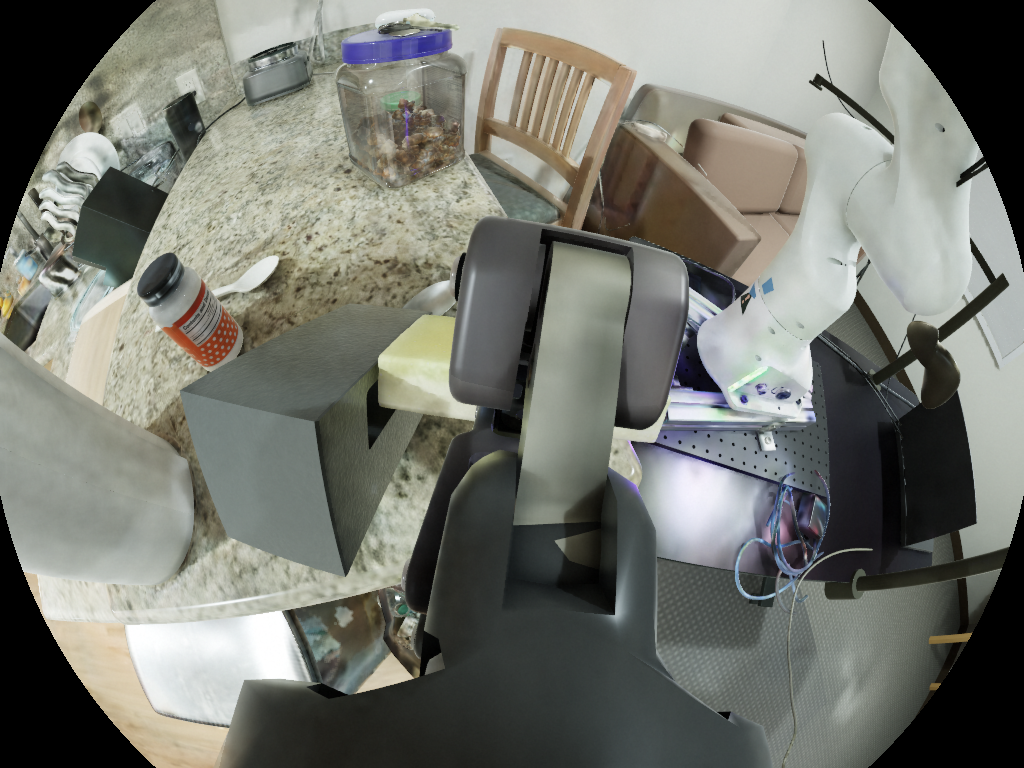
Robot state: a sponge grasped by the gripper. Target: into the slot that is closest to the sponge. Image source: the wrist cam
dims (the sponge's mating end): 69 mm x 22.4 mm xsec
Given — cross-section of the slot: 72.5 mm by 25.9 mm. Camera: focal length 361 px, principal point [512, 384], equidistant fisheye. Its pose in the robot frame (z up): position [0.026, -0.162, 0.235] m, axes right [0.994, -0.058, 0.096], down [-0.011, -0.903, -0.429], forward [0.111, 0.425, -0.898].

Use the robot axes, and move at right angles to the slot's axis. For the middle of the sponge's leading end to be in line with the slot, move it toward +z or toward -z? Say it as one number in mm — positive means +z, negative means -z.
-6

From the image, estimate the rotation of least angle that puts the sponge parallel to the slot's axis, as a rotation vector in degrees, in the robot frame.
[0, 0, 0]

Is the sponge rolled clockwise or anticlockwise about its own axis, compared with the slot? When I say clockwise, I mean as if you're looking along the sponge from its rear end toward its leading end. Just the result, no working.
Anticlockwise

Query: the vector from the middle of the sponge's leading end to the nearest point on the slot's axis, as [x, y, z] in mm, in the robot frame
[-2.3, -14.0, -6.0]
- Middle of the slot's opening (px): [395, 385]
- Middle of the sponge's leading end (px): [401, 352]
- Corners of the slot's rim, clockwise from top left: [417, 338], [414, 381], [369, 451], [366, 391]
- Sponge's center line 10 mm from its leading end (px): [421, 355]
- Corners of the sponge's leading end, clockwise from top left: [375, 355], [420, 313], [418, 351], [376, 406]
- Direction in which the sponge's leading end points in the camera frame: [-0.99, -0.14, -0.04]

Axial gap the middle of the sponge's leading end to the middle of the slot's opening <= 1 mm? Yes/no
Yes
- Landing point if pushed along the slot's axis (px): [400, 352]
